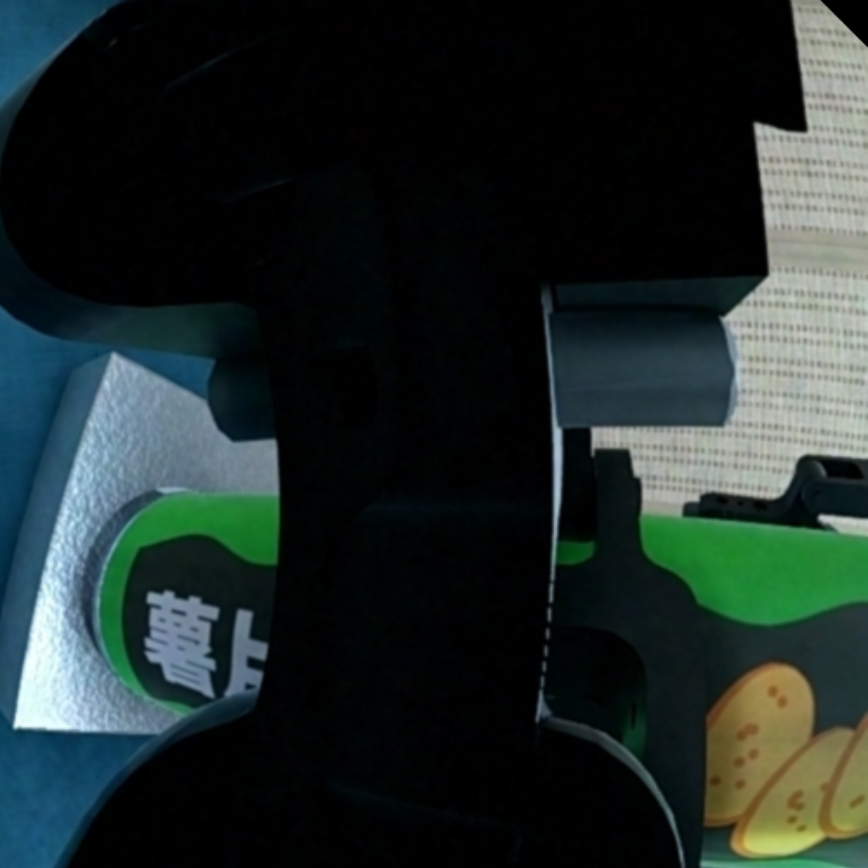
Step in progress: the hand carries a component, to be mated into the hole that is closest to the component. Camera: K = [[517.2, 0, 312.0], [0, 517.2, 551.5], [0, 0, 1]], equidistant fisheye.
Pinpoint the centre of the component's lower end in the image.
(183, 599)
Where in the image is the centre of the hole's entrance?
(171, 587)
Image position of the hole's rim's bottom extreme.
(143, 682)
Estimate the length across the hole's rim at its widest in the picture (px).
198 px
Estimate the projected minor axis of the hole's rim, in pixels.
161 px
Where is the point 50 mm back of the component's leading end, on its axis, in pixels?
(313, 627)
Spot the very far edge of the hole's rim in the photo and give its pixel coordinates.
(240, 609)
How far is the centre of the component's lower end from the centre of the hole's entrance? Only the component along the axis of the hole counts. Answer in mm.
15.9 mm
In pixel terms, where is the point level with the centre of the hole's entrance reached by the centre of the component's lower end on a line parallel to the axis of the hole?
(156, 590)
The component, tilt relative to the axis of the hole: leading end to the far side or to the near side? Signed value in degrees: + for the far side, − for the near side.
-5
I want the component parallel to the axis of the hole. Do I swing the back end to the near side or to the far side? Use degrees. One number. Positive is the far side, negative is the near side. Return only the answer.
-5
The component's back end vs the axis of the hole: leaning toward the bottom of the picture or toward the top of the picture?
up
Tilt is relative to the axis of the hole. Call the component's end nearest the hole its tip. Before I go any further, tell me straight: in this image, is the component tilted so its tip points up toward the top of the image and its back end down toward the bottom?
No
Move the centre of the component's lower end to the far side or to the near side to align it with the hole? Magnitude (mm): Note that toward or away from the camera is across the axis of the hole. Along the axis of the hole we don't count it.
far side, 5.7 mm
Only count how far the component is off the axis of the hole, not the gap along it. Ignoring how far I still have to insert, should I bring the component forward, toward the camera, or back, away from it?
I should bring it back.
